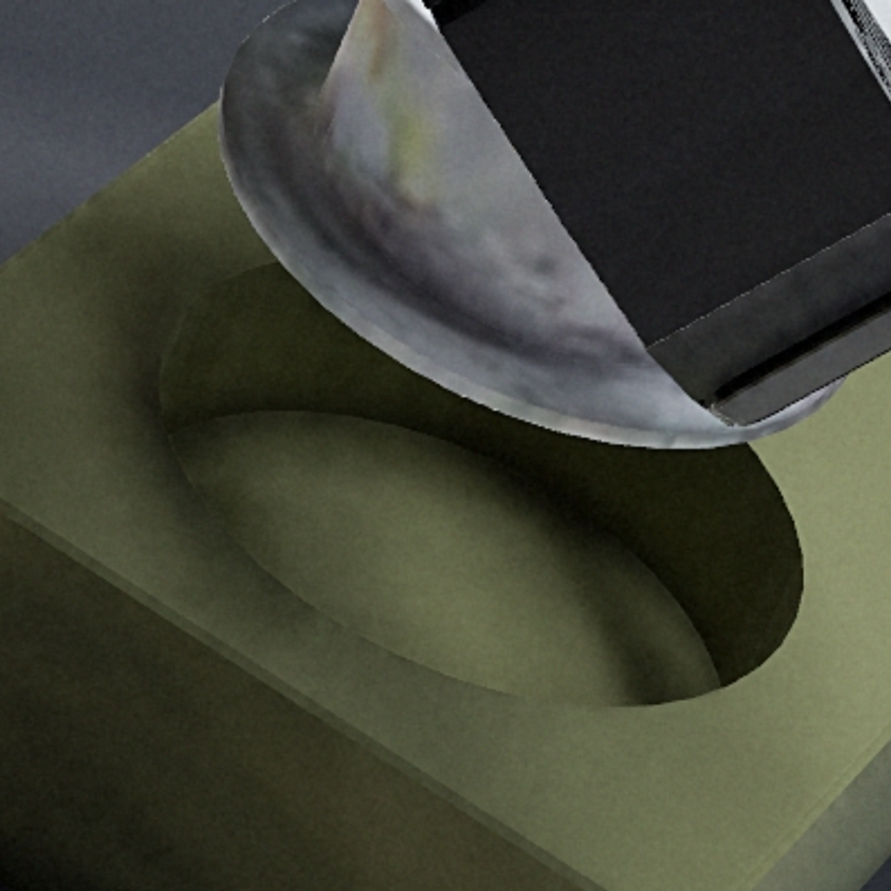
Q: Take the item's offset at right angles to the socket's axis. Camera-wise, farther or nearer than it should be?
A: Farther
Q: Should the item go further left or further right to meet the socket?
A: right
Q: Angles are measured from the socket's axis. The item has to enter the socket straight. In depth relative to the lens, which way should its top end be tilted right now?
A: Away from the lens
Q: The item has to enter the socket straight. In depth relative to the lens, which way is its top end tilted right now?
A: Toward the lens
